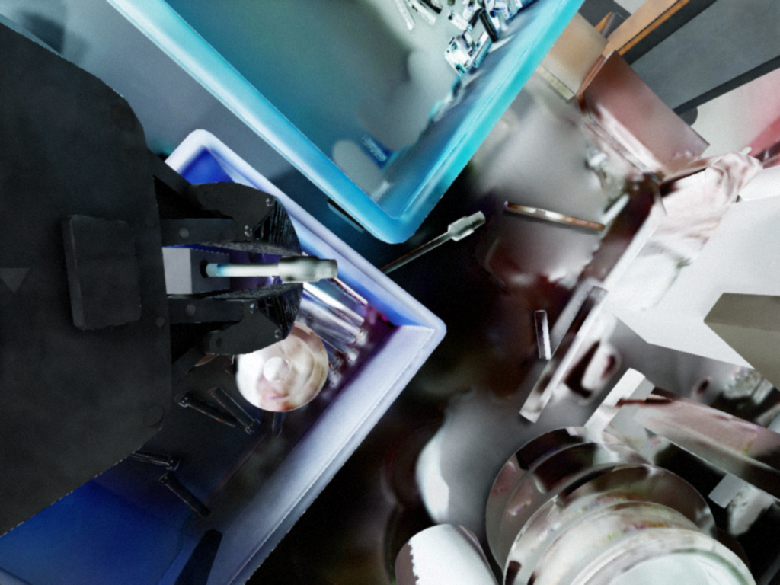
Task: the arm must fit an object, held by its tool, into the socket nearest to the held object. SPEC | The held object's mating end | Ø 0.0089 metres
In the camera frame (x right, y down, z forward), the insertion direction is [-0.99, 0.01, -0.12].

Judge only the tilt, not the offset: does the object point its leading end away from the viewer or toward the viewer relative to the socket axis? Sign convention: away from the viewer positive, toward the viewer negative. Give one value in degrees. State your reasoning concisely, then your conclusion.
If it were straight, the object would be seen about 65° from end-on
It's seen about 55° from end-on
Its back end leans 65 - 55 = 10° toward the viewer, so its leading end points away from the viewer
Final answer: 10
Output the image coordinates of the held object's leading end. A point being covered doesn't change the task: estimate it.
[210, 270]
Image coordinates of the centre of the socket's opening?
[204, 268]
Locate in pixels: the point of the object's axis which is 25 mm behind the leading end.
[245, 269]
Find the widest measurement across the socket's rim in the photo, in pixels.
19
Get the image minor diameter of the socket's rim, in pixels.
10
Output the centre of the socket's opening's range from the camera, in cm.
23.4 cm
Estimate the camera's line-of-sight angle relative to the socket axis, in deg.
64
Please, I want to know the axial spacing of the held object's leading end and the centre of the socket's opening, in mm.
2.4
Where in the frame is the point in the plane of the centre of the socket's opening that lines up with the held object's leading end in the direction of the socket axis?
[206, 270]
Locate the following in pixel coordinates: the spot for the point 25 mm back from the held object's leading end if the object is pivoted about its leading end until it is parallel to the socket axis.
[248, 270]
